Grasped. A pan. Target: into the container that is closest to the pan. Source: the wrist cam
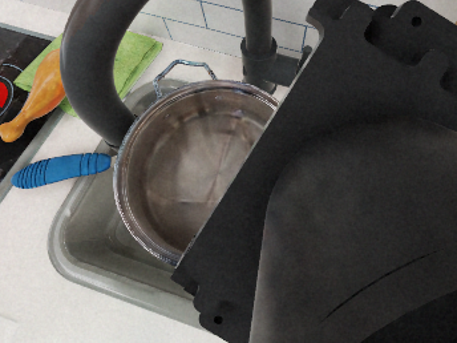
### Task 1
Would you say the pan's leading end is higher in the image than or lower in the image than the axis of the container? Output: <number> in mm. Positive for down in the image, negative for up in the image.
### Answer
6.3
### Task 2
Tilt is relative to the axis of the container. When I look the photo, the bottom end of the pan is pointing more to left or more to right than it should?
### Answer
left
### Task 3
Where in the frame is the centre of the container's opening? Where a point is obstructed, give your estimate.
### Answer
(221,189)
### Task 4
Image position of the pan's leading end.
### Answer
(218,174)
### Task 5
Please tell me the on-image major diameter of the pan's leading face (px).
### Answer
143 px
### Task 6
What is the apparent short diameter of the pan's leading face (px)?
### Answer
132 px
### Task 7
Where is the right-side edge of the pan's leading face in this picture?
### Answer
(285,176)
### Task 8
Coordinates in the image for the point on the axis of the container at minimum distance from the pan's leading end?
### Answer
(206,164)
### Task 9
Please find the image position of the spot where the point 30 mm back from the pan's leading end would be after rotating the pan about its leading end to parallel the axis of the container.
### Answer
(211,160)
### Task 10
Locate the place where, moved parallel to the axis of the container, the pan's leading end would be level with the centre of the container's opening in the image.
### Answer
(230,197)
